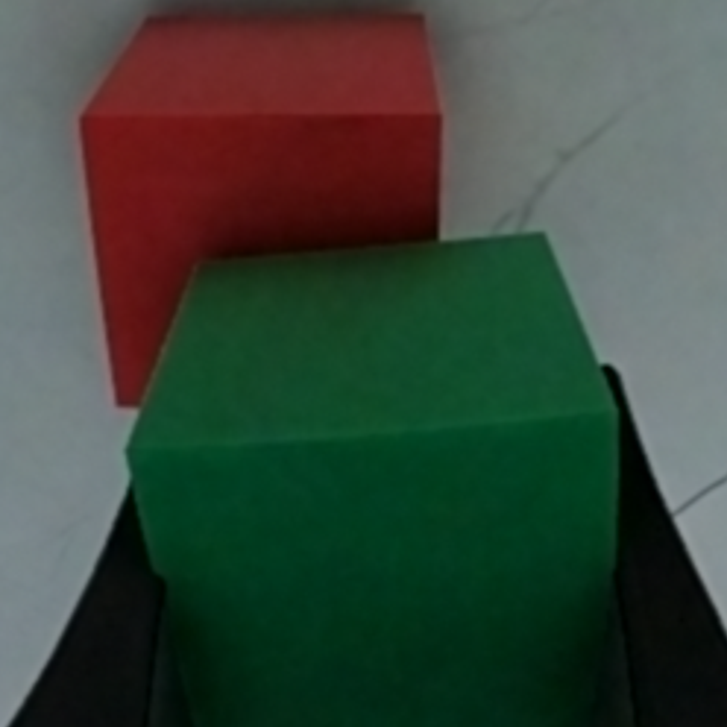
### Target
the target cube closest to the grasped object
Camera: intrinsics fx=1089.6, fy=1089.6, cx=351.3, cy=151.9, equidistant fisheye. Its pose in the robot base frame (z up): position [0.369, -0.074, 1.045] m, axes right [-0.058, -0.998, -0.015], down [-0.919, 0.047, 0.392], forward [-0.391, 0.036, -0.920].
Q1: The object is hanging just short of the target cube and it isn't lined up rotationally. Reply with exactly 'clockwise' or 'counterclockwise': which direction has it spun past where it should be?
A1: counterclockwise
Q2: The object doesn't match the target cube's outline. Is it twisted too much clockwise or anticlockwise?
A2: anticlockwise
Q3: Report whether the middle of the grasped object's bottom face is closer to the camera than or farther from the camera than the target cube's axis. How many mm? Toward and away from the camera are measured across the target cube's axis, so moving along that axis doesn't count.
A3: 17.6 mm farther
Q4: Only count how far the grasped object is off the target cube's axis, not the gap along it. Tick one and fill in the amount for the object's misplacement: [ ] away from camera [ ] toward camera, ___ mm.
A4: Away from camera, 17.6 mm
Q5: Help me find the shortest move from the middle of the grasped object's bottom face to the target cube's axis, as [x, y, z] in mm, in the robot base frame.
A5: [19.8, 16.6, 0.0]
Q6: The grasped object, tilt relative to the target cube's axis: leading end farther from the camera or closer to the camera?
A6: farther
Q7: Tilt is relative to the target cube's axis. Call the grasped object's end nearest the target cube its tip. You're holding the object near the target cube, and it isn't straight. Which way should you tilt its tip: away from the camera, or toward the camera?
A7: toward
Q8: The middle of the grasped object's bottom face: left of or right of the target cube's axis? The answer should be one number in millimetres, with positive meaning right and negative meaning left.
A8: 18.9
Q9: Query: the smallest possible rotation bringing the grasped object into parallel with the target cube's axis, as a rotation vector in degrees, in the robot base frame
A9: [0, -6, 0]
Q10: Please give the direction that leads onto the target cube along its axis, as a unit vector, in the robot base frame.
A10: [0.00, 0.00, -1.00]
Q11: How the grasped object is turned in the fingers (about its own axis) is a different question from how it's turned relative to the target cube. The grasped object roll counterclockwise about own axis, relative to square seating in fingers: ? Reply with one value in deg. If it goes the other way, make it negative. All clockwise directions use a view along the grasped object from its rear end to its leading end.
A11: 5
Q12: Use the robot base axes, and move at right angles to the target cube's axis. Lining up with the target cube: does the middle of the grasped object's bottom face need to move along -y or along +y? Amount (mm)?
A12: 16.6 mm +y
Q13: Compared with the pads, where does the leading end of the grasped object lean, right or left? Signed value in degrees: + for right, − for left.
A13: 0
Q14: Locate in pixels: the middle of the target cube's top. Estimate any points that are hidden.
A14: (264, 275)
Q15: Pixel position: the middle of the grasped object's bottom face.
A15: (385, 398)
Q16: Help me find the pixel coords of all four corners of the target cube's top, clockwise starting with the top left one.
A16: (75, 115), (444, 112), (435, 414), (114, 410)
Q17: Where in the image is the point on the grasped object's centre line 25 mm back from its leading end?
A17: (387, 493)
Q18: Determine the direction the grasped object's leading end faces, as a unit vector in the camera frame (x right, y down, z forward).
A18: [0.02, -0.29, 0.96]
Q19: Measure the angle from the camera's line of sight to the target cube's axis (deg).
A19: 30
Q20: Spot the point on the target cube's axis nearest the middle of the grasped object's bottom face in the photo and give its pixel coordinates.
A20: (262, 289)
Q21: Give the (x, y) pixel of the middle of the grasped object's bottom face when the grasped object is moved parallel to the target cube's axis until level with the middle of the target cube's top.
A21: (385, 383)
